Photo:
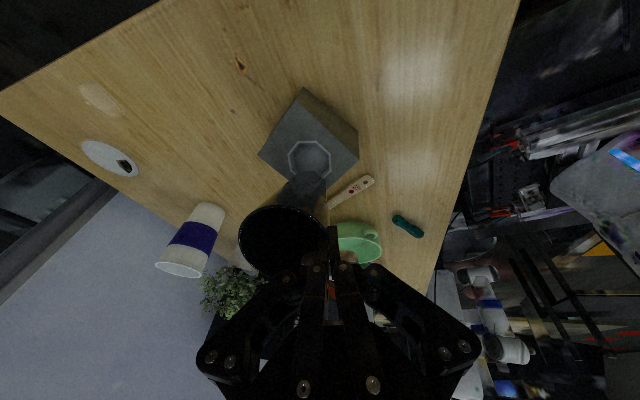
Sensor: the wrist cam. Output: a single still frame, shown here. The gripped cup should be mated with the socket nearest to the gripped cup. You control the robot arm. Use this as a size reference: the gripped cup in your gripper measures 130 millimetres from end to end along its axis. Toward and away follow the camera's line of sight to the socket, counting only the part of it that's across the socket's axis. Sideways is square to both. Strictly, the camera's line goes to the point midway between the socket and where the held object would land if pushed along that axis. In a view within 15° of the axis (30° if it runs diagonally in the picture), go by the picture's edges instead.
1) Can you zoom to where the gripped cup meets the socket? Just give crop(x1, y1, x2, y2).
crop(190, 80, 390, 280)
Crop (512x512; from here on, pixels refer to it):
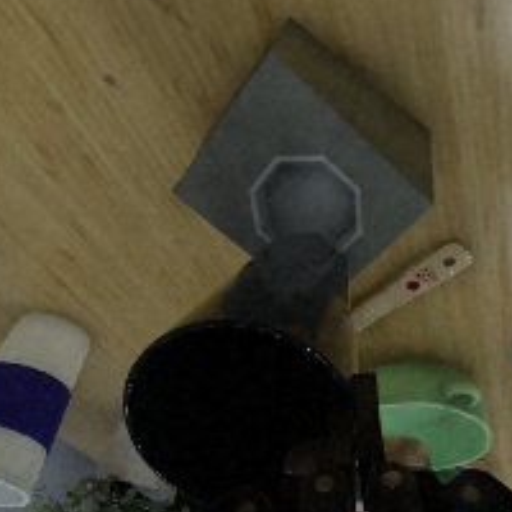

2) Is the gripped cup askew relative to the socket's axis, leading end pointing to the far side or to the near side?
Far side

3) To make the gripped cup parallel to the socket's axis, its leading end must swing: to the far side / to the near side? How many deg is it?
Near side, 9 deg

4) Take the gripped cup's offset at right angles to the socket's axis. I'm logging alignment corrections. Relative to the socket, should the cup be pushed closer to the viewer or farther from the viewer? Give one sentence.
It should be pushed closer to the viewer.
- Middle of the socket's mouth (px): [306, 211]
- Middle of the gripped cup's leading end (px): [303, 276]
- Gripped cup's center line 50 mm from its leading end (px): [286, 316]
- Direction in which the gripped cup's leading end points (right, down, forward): [0.11, -0.43, 0.90]
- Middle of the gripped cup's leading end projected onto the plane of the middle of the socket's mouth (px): [306, 268]
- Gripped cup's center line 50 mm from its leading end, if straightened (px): [280, 329]
